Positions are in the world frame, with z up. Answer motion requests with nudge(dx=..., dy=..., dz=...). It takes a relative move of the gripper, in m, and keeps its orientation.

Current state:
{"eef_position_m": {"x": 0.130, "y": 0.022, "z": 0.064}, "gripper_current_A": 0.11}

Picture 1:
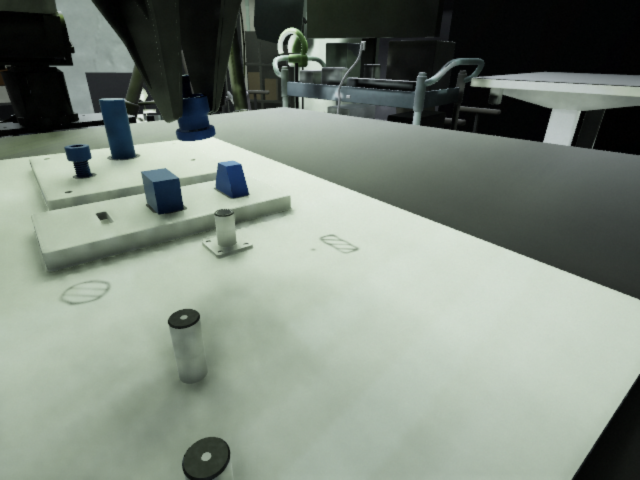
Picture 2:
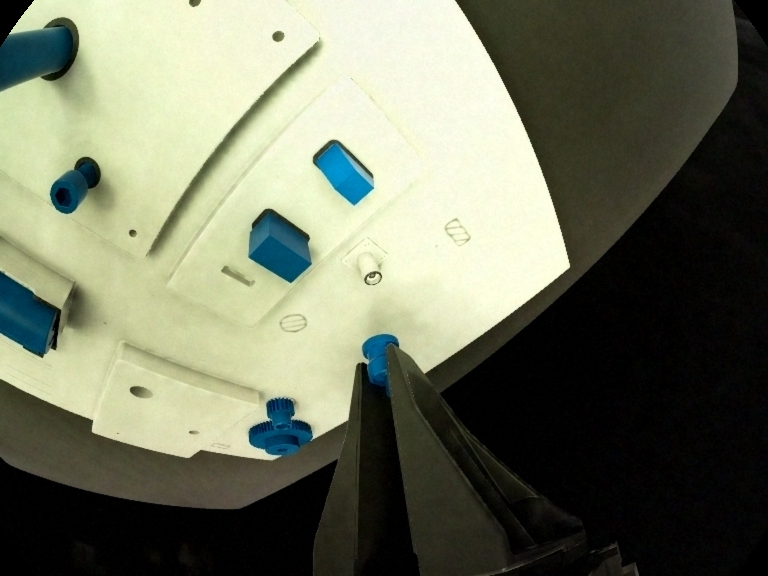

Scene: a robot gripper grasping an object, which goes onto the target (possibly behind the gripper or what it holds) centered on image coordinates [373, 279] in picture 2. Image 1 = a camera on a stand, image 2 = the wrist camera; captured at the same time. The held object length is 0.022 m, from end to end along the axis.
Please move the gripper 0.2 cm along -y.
nudge(dx=0.000, dy=-0.002, dz=0.000)
